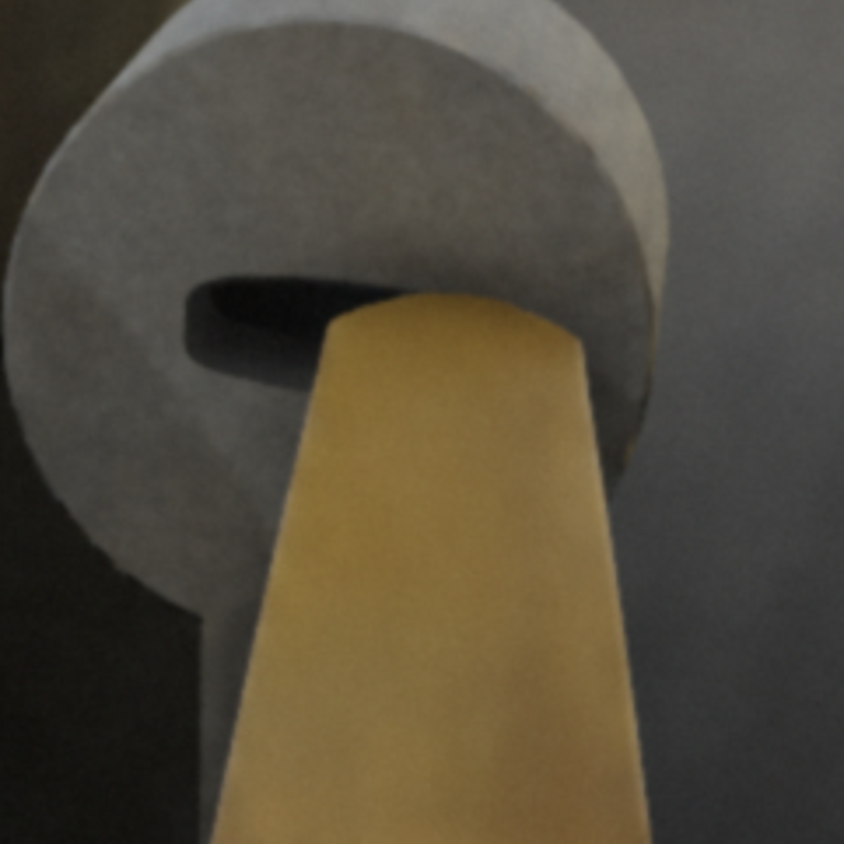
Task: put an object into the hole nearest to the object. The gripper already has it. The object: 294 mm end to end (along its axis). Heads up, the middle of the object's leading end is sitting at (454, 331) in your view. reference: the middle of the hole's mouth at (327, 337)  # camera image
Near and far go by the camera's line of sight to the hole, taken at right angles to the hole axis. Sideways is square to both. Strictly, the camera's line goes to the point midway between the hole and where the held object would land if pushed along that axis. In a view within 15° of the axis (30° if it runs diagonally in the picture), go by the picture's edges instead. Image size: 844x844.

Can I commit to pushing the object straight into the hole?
Not yet. Swing the object's rear end 4° left, pivoting on its leading end. Move the object 9.2 mm left and 4.7 mm farther from the camera. Then guide it straight in.

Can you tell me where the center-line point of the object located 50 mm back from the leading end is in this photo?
(439, 557)

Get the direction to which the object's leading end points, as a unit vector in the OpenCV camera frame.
[-0.05, -0.15, 0.99]

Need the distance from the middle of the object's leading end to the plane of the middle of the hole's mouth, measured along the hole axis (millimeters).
1.9 mm

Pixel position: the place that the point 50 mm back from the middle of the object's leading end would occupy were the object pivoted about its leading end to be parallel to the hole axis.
(384, 549)

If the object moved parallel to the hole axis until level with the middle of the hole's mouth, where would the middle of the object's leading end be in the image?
(456, 324)

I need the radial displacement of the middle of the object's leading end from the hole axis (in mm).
10.3 mm

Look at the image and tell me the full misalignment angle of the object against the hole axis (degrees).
4°
